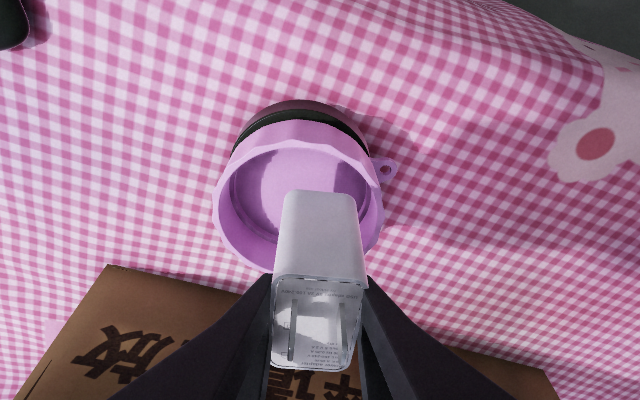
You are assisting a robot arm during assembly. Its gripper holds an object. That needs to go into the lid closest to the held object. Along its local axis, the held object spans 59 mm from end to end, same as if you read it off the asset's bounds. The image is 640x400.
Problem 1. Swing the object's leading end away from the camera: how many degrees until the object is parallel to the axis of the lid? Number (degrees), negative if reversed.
-1
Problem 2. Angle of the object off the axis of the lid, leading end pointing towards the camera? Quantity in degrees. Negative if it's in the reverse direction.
-1
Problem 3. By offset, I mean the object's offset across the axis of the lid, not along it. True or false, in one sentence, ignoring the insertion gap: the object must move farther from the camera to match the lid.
False, it must not move farther from the camera.
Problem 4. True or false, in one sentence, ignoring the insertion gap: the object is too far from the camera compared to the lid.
True, it is too far from the camera.
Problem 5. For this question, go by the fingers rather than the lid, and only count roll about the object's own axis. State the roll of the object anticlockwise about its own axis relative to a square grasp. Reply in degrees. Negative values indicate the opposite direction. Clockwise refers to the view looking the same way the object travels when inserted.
-6
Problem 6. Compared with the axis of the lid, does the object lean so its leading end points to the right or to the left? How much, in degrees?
0°
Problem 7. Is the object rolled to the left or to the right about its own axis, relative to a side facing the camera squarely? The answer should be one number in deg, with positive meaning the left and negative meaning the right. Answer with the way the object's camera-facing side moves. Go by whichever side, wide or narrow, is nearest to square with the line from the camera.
-6
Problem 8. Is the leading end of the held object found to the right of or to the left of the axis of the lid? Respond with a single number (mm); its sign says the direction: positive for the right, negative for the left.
7
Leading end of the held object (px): (315, 234)
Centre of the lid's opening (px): (298, 218)
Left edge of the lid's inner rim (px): (218, 214)
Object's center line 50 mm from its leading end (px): (313, 347)
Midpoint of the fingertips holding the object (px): (315, 289)
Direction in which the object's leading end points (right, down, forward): [0.00, -0.54, 0.84]
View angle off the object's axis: 38°
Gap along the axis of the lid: 8 mm
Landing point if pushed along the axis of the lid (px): (315, 222)
